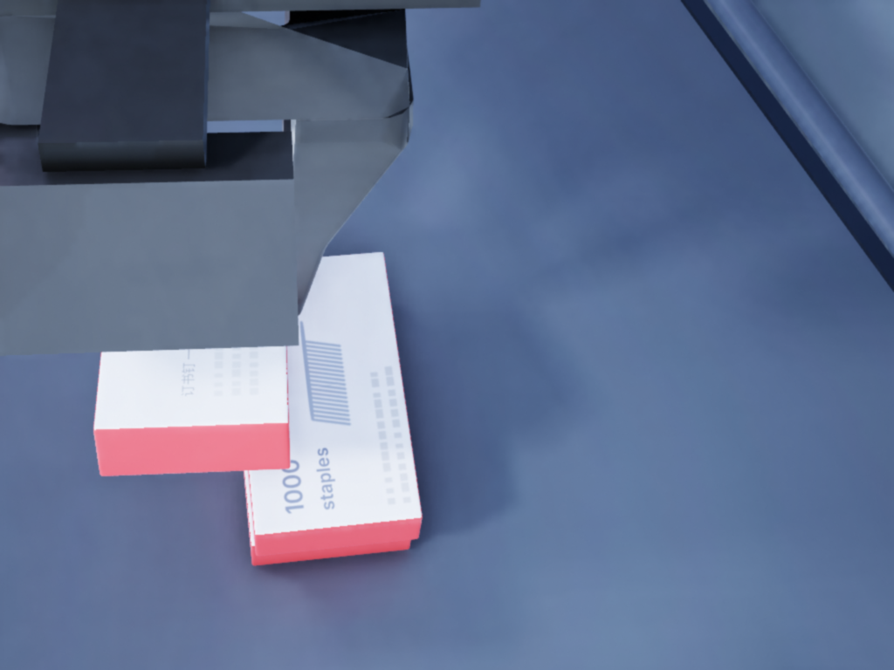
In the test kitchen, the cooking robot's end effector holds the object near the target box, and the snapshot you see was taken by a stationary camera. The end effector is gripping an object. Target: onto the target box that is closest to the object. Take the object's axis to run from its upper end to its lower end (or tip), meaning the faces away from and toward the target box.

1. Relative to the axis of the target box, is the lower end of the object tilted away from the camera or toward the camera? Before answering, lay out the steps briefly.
Lower end at (199, 355)
10 mm back along its center line: (196, 319)
If it were straight, that would be at (196, 333)
The difference has a component of 15.5 px away from the camera
At about 4.36 px/mm, that's 15.5 / 4.36 = 3.6 mm
Its upper end leans asin(3.6 / 10) = 21° that way, so its lower end points toward the camera
Answer: toward

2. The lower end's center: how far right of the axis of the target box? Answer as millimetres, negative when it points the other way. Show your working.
Lower end at (199, 355), target box at (322, 386)
Gap along the axis ≈ 24.2 mm
Pushed straight on, it lands at (205, 405)
Its miss has a component of 117.7 px left
Scale that way ≈ 4.54 px/mm
Offset = 117.7 / 4.54 = 25.9 mm
Answer: -25.9

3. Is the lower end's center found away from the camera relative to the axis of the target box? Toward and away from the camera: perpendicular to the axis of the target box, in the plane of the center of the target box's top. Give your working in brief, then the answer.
Lower end at (199, 355), target box at (322, 386)
Gap along the axis ≈ 24.2 mm
Pushed straight on, it lands at (205, 405)
Its miss has a component of 14.3 px toward the camera
Scale that way ≈ 4.07 px/mm
Offset = 14.3 / 4.07 = 3.5 mm
Answer: no

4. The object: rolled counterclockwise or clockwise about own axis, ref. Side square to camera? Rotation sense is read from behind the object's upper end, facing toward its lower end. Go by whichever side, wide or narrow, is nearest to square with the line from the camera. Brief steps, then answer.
Across its lower end, its midline runs from (110, 358) to (287, 352)
Square to the camera, that would run from (110, 362) to (286, 348)
So it's rolled about 4° clockwise
Answer: clockwise
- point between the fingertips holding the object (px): (200, 304)
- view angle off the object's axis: 48°
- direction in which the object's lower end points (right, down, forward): [-0.04, 0.75, 0.66]
